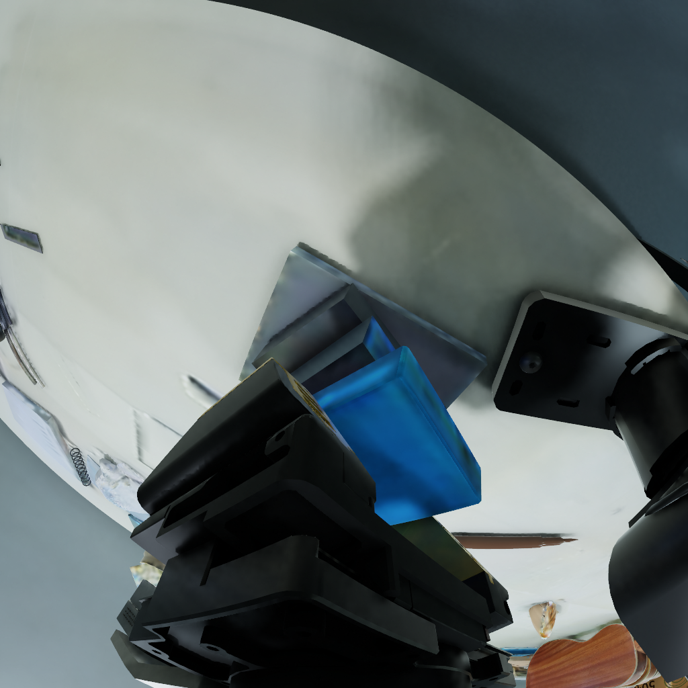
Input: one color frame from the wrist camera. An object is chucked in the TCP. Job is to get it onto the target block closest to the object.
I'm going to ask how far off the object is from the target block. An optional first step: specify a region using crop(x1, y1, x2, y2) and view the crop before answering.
crop(250, 190, 580, 520)
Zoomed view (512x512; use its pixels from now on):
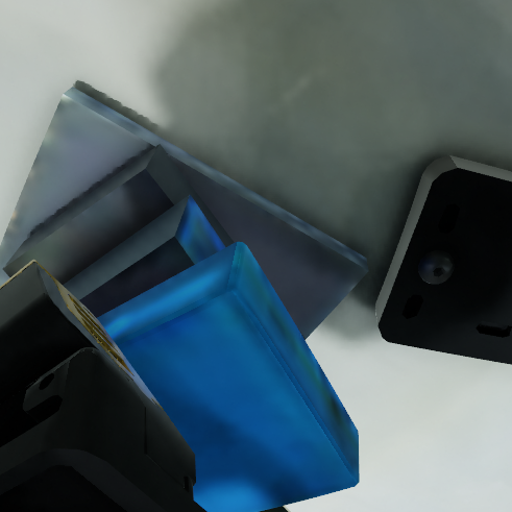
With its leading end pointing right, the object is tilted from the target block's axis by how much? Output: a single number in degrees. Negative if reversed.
1.1
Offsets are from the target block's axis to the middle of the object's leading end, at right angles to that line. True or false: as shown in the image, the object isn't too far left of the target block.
True
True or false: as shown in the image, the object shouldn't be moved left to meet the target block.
False
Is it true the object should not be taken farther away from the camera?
No
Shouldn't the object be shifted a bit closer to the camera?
No
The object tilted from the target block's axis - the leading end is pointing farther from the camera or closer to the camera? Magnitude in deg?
0.0°
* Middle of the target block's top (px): [147, 377]
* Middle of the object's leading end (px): [159, 405]
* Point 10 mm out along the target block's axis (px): [139, 401]
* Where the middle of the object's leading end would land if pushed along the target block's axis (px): [169, 372]
